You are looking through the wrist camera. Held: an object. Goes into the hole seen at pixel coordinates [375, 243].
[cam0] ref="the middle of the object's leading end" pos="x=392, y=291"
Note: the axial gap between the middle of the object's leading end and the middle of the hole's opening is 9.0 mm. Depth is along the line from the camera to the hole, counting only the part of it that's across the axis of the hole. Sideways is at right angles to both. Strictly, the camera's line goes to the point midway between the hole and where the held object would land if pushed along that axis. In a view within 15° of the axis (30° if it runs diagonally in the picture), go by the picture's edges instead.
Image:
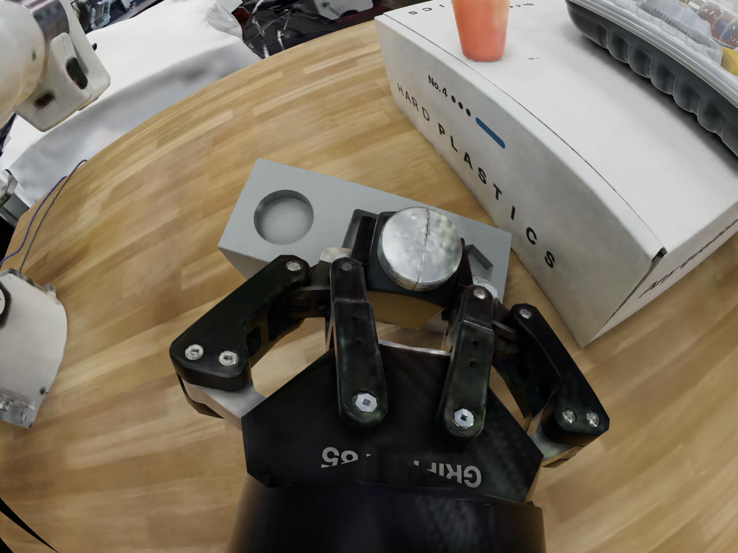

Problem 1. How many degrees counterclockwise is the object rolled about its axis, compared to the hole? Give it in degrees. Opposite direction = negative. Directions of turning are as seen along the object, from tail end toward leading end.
4

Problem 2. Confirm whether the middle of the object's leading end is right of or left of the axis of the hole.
right

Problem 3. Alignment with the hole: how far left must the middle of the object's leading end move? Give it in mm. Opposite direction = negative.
19

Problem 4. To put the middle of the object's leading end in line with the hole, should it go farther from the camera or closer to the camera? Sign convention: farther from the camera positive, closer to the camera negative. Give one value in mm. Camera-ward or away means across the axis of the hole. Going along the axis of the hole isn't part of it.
25

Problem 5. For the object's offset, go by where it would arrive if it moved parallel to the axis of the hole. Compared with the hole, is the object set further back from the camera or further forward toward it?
Further forward

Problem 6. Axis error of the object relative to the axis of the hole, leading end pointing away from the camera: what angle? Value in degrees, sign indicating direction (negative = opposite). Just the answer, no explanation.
-1

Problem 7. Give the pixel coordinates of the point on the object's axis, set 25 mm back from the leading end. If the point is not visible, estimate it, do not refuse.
x=400, y=278

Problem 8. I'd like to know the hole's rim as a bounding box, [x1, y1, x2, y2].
[336, 207, 412, 280]

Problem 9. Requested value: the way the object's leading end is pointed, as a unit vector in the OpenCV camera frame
[-0.09, 0.29, 0.95]

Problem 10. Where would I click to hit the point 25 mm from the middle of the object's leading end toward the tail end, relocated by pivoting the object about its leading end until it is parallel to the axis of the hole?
x=400, y=279

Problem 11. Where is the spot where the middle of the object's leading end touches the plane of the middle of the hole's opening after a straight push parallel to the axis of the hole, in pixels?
x=389, y=295
